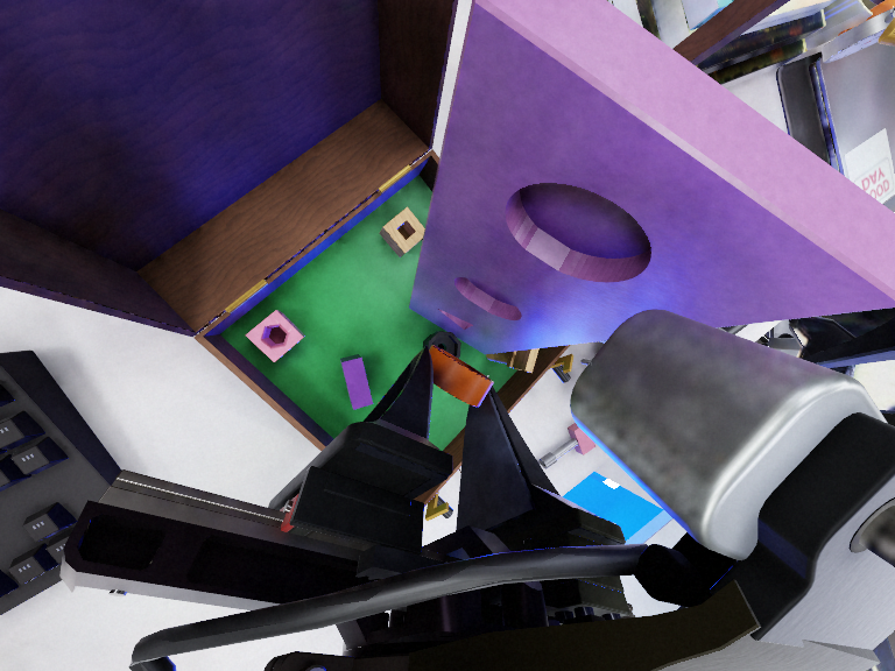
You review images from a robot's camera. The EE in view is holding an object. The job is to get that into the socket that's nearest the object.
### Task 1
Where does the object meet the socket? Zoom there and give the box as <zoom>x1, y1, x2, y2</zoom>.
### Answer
<zoom>360, 220, 560, 420</zoom>
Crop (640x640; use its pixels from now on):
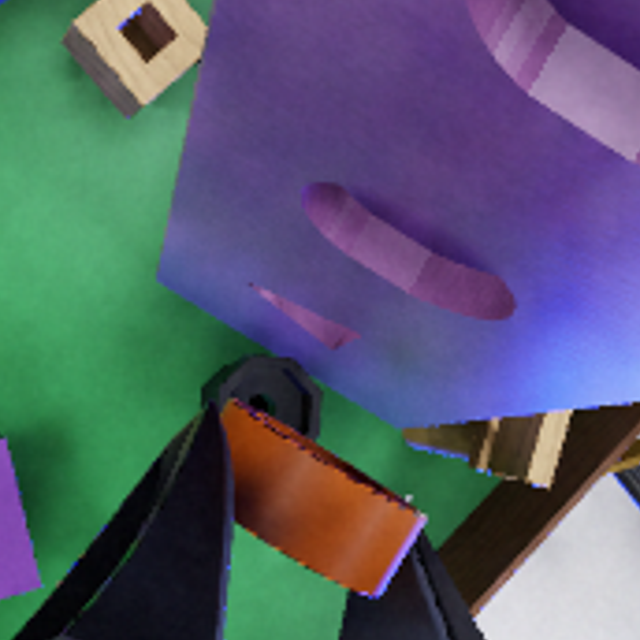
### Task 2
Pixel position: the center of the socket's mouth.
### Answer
(405, 254)
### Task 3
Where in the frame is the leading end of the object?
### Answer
(328, 456)
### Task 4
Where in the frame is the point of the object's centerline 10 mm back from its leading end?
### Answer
(292, 515)
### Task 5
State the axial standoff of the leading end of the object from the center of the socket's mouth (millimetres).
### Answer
30.4 mm
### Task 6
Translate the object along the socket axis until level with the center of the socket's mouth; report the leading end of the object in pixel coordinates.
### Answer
(431, 279)
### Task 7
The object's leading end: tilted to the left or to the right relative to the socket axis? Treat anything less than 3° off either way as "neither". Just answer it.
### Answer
neither
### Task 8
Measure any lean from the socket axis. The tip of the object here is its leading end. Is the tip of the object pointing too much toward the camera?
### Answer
Yes
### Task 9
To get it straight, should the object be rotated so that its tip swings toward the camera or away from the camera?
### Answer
Away from the camera
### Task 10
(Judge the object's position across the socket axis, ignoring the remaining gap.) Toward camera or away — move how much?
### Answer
4.3 mm toward the camera.
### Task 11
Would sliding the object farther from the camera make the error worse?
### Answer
Yes
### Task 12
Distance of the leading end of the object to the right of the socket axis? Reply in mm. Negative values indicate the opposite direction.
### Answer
5.1
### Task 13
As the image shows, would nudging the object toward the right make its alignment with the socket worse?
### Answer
Yes
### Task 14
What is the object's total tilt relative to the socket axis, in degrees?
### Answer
9°
